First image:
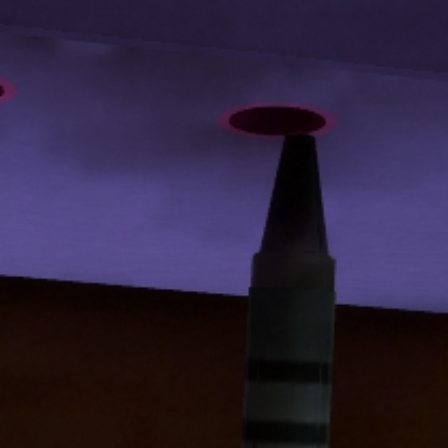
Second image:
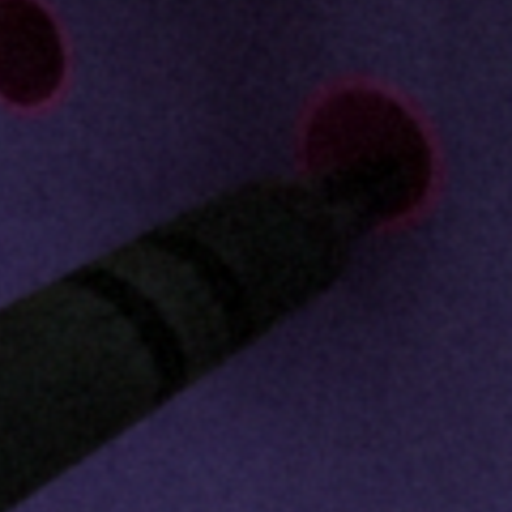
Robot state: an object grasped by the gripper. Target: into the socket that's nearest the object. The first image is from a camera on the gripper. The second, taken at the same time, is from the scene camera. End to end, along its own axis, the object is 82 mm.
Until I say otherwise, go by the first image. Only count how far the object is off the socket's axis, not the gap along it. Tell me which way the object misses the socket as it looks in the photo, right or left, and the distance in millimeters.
Right, 2.1 millimeters
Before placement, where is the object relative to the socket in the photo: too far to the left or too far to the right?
It's too far to the right.
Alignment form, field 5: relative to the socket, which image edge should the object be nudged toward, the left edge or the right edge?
Left edge
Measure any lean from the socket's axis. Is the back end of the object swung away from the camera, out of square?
Yes
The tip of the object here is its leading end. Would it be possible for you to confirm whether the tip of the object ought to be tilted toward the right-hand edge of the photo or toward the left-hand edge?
It ought to be tilted toward the left-hand edge.
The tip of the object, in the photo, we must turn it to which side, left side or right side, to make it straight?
left
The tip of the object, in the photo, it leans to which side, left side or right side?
right
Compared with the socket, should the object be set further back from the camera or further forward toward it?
Further forward
